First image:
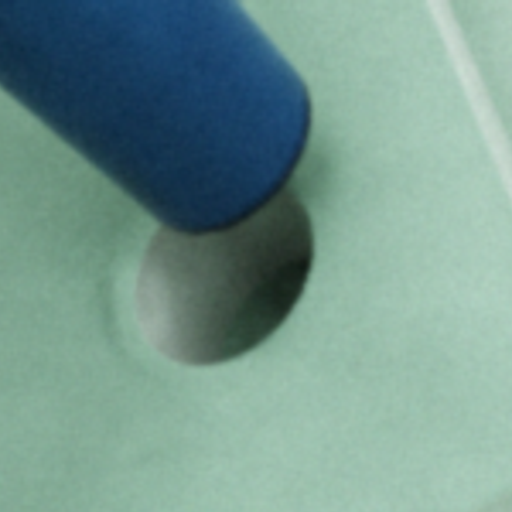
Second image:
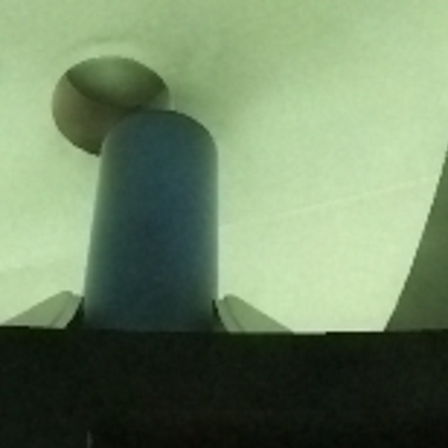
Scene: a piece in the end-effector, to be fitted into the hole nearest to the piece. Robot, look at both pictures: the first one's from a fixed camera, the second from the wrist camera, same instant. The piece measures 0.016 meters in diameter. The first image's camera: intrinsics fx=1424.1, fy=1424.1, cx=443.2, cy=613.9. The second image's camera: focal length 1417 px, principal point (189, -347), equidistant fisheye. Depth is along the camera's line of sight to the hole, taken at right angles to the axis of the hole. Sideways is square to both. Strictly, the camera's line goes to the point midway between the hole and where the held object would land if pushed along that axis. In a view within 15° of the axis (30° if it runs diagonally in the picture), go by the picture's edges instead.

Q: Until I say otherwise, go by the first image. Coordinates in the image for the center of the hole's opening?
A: (220, 268)
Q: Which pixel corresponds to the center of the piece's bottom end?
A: (225, 145)
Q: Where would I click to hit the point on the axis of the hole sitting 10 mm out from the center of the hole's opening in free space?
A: (149, 205)
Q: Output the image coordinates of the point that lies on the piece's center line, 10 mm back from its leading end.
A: (149, 69)
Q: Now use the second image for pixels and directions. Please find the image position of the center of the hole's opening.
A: (111, 108)
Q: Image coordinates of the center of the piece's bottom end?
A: (159, 156)
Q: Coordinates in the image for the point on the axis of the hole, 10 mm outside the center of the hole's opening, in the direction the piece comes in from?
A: (107, 148)
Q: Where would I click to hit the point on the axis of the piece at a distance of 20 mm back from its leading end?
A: (154, 242)
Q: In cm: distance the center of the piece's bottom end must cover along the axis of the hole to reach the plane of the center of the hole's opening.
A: 0.6 cm
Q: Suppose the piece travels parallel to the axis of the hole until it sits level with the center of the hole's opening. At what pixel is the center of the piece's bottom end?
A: (161, 133)
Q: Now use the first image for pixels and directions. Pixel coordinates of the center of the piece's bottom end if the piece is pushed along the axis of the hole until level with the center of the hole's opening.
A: (262, 183)
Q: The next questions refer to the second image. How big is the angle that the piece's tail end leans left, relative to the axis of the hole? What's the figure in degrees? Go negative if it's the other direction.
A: 0
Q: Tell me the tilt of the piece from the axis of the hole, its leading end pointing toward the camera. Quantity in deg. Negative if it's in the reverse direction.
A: -1
